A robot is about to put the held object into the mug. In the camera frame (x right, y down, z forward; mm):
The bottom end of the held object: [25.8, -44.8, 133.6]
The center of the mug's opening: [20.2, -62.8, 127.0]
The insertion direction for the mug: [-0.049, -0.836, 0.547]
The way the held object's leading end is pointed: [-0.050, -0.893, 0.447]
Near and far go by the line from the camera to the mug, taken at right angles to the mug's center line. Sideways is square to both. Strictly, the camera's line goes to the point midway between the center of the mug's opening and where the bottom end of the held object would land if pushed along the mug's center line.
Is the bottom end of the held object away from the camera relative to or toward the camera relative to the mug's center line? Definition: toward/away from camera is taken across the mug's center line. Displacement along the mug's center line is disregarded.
Away
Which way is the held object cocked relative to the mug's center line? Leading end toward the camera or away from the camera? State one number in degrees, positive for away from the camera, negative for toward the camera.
-6
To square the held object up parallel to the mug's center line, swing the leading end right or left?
Left
